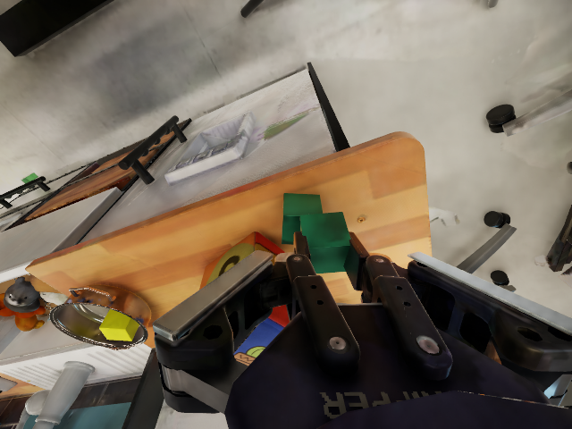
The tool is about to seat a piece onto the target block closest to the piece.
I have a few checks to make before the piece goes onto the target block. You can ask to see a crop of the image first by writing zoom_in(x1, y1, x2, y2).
zoom_in(250, 170, 390, 310)
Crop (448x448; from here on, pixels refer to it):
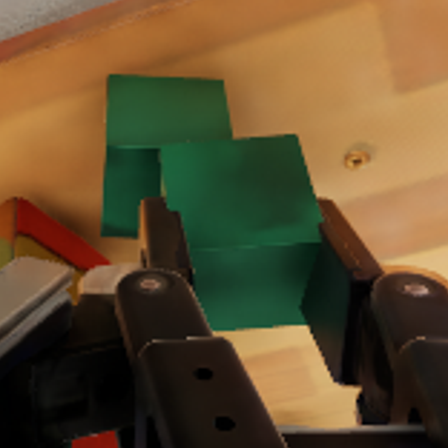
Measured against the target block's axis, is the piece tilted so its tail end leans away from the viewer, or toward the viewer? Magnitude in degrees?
away, 6.7°
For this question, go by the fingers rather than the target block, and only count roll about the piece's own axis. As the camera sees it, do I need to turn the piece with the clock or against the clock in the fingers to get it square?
with
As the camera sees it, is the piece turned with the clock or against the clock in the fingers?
against
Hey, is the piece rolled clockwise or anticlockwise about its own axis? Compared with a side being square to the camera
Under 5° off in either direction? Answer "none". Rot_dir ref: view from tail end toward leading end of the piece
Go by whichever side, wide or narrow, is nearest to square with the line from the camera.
clockwise
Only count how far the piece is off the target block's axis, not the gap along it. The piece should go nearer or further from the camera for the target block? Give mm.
Further, 5.3 mm.
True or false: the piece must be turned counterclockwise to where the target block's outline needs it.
False
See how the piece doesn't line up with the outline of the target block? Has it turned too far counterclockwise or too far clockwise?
counterclockwise
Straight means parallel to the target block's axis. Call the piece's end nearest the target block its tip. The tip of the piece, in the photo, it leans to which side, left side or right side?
left
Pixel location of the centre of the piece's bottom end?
(226, 183)
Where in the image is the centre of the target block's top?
(165, 197)
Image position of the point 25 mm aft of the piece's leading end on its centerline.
(244, 274)
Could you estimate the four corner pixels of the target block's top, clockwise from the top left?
(104, 145), (237, 151), (220, 243), (99, 239)
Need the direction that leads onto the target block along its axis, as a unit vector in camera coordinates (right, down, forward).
[0.01, -0.62, 0.78]
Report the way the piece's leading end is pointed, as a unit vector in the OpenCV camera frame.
[-0.04, -0.71, 0.71]
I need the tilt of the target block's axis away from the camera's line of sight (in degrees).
42.7°
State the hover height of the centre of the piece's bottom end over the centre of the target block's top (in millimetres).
3.2 mm
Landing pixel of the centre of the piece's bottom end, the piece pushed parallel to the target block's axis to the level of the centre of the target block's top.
(225, 174)
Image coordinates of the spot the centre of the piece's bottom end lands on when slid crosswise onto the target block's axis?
(166, 206)
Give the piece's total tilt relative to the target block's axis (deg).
7.0°
